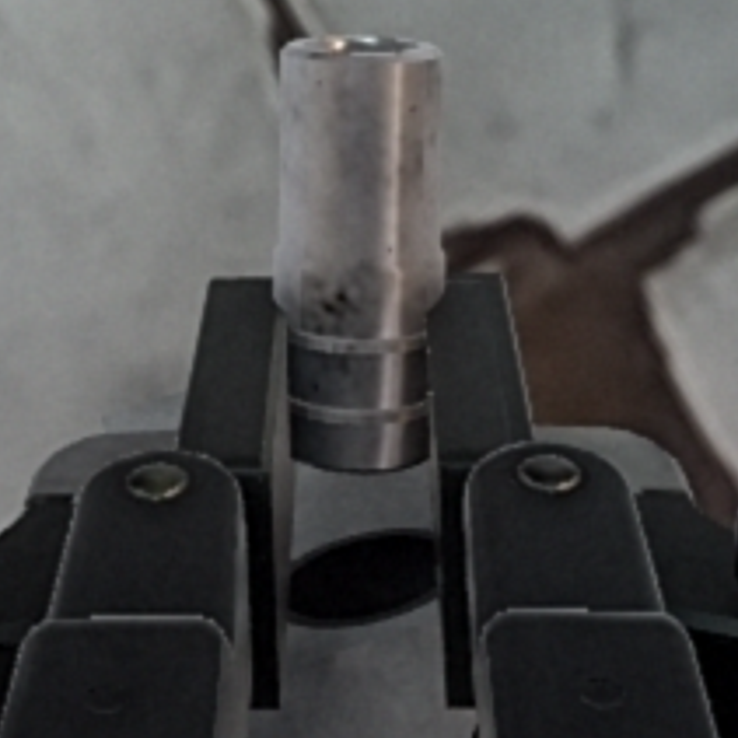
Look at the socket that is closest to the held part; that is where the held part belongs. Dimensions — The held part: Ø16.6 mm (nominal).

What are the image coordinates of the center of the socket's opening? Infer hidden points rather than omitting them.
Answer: (366, 575)
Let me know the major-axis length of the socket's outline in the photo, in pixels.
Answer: 175 px
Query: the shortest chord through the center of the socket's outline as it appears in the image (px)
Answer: 76 px
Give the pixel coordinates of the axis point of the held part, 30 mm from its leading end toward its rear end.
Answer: (360, 138)
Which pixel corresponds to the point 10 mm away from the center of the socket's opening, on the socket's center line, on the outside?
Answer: (344, 476)
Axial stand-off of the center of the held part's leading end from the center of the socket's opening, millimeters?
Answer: 13.4 mm
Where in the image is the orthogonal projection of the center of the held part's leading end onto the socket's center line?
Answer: (336, 443)
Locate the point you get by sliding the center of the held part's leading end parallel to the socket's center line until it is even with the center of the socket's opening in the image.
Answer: (386, 578)
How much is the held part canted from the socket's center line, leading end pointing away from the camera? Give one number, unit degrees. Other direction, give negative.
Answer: 1
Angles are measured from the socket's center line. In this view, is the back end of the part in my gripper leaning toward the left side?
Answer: No
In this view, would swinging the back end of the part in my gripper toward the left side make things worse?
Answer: No
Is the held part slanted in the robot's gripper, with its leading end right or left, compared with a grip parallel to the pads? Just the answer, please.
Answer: left
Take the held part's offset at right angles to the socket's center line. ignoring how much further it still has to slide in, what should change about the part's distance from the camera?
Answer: make it farther
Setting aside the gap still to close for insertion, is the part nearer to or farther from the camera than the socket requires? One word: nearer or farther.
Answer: nearer
